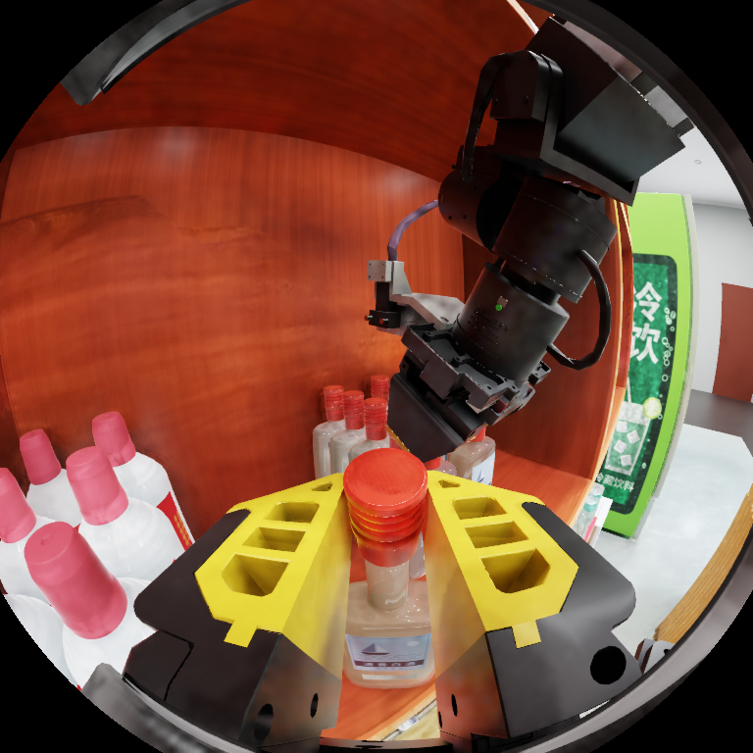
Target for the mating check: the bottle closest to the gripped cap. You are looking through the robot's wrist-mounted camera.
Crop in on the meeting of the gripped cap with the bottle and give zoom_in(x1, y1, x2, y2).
zoom_in(270, 390, 540, 660)
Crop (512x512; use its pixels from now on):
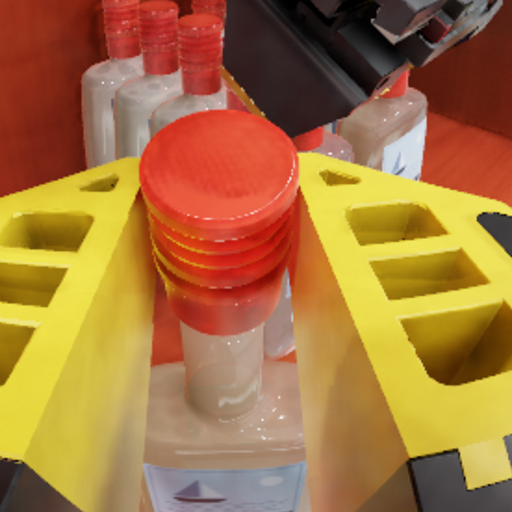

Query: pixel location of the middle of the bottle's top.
(222, 314)

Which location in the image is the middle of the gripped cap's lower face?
(224, 288)

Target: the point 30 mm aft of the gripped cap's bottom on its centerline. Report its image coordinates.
(220, 188)

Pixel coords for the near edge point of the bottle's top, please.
(222, 346)

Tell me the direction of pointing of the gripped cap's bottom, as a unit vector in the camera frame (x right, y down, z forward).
[0.05, 0.87, 0.48]

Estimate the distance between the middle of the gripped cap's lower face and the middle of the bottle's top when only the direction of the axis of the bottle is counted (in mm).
19.0 mm

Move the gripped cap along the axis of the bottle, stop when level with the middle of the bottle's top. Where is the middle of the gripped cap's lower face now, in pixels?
(225, 349)

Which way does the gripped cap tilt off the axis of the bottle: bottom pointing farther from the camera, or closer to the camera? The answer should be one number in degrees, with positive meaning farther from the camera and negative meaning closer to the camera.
15

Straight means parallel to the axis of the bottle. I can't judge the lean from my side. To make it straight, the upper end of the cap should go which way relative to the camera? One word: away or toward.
away

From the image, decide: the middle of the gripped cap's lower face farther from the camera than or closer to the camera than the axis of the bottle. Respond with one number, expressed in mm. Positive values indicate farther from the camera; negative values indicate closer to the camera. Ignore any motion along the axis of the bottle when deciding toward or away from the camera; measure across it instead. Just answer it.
-10.3

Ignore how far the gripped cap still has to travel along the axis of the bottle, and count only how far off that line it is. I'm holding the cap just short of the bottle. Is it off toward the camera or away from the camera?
It's off toward the camera.
